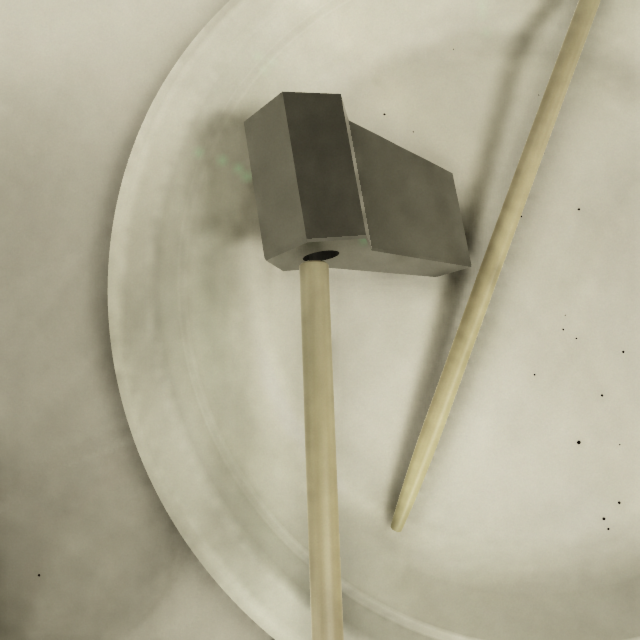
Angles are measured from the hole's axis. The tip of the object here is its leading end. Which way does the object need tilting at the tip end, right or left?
Left
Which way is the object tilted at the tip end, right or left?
Right
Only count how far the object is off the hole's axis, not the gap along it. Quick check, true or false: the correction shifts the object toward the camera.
False
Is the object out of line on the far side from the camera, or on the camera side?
On the camera side, 5 mm.
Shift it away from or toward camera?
Away
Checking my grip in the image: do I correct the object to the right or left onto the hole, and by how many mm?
Right, 2 mm
